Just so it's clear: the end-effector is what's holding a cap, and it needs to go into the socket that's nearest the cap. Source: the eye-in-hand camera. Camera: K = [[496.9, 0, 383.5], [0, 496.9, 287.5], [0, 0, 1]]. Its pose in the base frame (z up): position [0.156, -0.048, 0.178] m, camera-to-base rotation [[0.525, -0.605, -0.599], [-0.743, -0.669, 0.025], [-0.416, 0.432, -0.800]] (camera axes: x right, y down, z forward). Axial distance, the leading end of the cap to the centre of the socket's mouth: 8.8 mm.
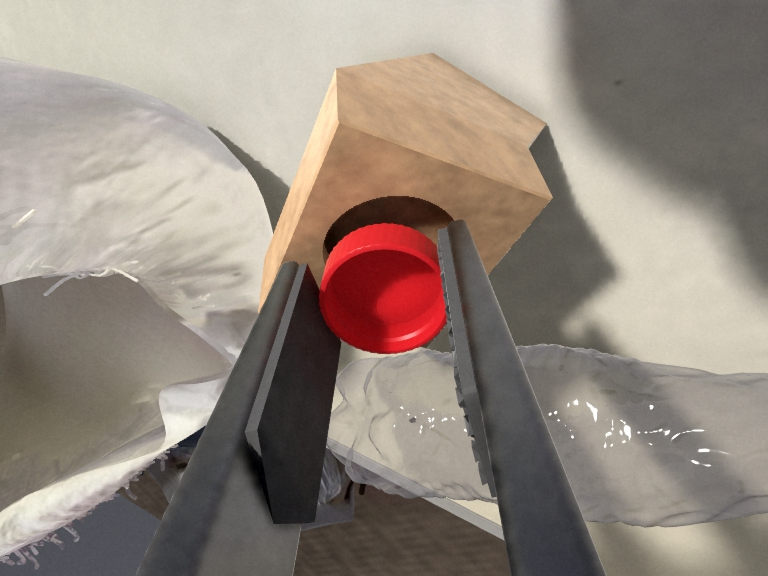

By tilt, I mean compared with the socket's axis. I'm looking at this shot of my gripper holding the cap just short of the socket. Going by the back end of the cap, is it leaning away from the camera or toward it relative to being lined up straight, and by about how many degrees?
Toward the camera, 15.5°

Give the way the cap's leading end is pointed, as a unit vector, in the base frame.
[-0.17, 0.36, -0.92]

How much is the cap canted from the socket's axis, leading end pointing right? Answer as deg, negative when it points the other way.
4.3

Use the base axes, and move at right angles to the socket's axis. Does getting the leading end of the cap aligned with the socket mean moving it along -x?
No

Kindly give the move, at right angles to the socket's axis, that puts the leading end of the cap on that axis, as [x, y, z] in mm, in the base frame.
[1.2, -1.6, -1.1]

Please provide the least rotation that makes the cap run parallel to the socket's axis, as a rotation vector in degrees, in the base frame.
[13, -8, -6]
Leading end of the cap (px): (386, 277)
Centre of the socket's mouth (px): (392, 252)
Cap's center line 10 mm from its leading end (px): (385, 300)
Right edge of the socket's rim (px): (461, 243)
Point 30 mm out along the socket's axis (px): (404, 346)
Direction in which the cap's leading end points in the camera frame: [0.02, -0.54, 0.84]
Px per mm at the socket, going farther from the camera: 2.8
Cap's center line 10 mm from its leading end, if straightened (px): (389, 308)
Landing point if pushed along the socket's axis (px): (383, 252)
